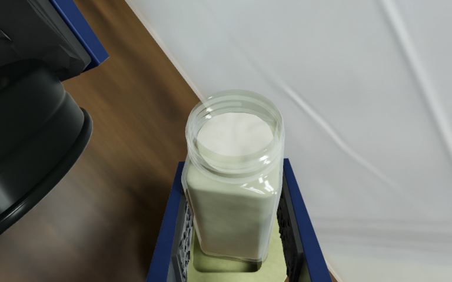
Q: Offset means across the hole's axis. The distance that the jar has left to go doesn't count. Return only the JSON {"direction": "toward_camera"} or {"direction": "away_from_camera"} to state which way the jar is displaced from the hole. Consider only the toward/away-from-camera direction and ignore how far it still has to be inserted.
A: {"direction": "away_from_camera"}
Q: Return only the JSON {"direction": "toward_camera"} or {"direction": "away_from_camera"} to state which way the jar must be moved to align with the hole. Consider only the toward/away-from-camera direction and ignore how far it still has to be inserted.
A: {"direction": "toward_camera"}
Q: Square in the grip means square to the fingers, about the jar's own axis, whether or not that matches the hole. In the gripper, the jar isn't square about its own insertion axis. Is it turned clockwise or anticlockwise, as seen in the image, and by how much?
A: clockwise, 10°
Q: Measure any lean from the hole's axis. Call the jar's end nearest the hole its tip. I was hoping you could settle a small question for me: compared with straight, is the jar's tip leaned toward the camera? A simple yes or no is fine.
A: No
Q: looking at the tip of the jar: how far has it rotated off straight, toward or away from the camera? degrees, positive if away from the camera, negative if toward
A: +4°
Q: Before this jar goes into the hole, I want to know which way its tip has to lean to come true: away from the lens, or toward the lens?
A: Toward the lens
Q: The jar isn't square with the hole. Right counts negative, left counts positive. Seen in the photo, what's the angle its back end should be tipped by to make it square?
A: -6°
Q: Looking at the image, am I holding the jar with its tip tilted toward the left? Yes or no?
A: No
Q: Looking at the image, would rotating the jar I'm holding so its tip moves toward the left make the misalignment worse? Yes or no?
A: No
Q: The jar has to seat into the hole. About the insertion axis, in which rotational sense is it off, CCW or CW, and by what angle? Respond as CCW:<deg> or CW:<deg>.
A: CW:11
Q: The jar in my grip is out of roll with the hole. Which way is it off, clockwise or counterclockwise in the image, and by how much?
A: Clockwise, by 11°.
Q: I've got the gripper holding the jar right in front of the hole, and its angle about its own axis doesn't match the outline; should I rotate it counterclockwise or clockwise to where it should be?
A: Rotate it 11° counterclockwise.
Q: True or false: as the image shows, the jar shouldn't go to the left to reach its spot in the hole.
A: False
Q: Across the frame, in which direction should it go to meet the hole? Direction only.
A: left
